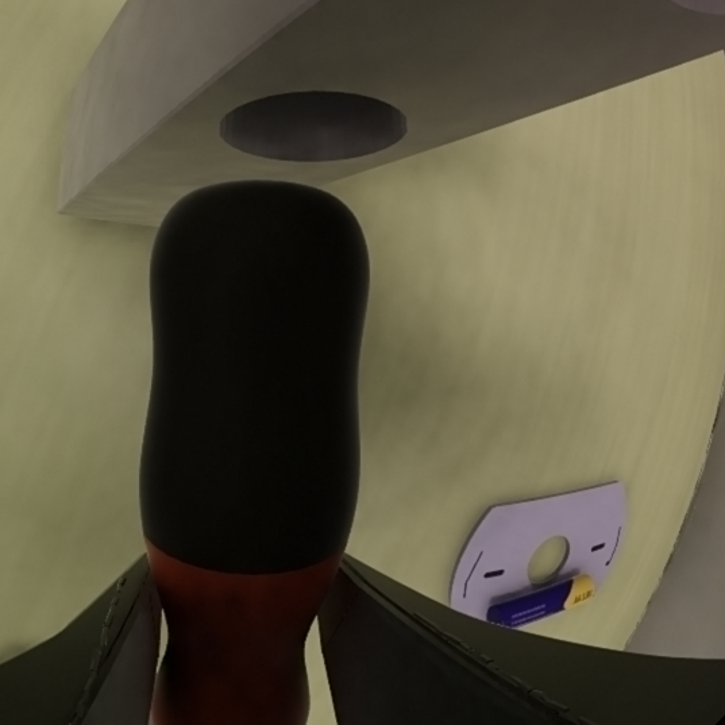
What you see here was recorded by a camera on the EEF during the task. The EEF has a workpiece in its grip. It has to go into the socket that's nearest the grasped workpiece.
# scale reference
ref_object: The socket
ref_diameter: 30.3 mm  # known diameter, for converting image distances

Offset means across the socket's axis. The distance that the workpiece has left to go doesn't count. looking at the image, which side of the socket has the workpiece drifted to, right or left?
left
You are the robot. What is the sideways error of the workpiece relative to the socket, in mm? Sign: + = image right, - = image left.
-8 mm
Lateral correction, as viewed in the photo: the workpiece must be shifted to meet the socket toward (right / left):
Right
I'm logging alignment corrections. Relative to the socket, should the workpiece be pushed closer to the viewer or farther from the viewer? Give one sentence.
It should be pushed farther from the viewer.
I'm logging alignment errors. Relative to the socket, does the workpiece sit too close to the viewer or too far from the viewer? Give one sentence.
It sits too close to the viewer.
